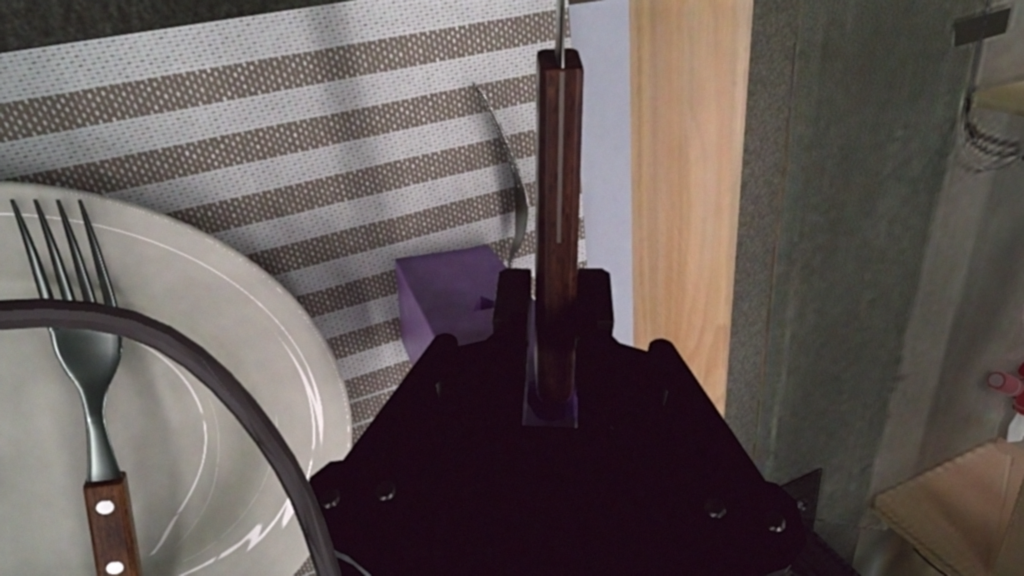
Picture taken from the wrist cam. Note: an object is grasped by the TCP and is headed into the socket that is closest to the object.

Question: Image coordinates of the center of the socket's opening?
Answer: (551, 397)

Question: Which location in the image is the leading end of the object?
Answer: (553, 388)

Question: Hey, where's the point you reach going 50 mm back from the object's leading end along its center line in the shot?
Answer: (556, 241)

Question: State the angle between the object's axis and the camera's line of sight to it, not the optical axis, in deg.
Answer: 44°

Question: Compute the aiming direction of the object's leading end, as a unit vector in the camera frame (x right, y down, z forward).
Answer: [0.02, 0.80, 0.60]

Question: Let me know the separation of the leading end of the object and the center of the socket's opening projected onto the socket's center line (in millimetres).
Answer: 3.4 mm

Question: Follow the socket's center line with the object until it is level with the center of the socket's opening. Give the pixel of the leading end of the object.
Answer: (552, 398)

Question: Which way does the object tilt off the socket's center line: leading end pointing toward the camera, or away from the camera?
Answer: Away

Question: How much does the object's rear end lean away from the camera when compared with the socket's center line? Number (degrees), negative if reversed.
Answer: -11

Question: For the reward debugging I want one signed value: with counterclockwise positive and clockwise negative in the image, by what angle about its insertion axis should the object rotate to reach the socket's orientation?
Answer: 19°

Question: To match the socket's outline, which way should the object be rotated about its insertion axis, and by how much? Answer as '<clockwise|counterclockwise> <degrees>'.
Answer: counterclockwise 19

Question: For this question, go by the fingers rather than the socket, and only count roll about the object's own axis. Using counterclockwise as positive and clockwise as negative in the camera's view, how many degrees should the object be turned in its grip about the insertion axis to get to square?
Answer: -5°

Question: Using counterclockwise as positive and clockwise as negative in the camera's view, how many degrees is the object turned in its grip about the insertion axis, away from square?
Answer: +5°

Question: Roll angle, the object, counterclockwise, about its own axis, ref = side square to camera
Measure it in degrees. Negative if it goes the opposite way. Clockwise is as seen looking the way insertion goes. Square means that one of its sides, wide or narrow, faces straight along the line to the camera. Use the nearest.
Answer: 5

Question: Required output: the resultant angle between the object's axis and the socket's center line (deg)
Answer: 11°
